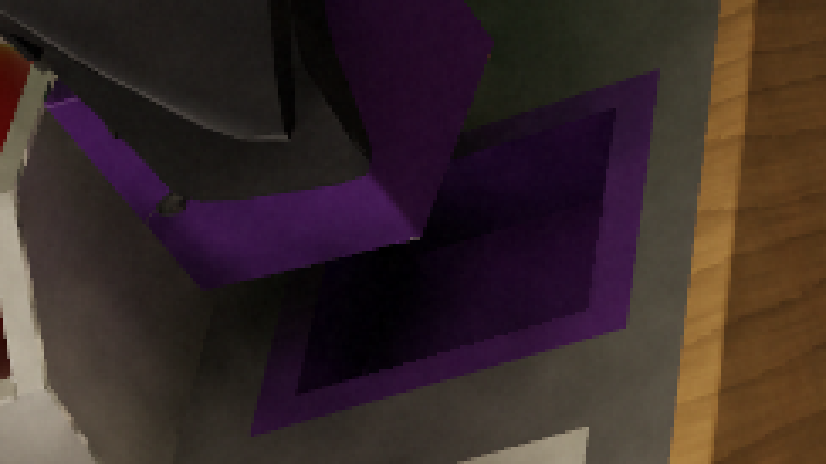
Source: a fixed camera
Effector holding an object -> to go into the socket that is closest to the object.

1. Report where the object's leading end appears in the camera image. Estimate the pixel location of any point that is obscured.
(350, 169)
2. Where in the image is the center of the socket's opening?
(458, 249)
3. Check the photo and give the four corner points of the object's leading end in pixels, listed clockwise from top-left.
(283, 103), (500, 41), (424, 241), (200, 297)
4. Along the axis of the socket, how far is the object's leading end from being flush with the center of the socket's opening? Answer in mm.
8 mm
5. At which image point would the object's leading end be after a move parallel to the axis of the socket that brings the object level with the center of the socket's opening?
(397, 243)
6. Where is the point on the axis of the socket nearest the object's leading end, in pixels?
(412, 174)
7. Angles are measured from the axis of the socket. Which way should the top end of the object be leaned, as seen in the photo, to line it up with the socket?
Right
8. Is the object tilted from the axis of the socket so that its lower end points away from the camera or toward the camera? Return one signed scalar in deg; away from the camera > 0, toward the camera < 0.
0.2
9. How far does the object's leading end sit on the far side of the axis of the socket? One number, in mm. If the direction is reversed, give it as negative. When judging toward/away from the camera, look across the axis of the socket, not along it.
6
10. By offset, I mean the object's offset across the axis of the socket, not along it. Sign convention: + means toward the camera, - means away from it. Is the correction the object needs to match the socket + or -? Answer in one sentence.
The correction is +.
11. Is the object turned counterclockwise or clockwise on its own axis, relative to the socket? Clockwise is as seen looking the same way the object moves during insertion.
clockwise
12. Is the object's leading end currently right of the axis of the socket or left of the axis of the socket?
left
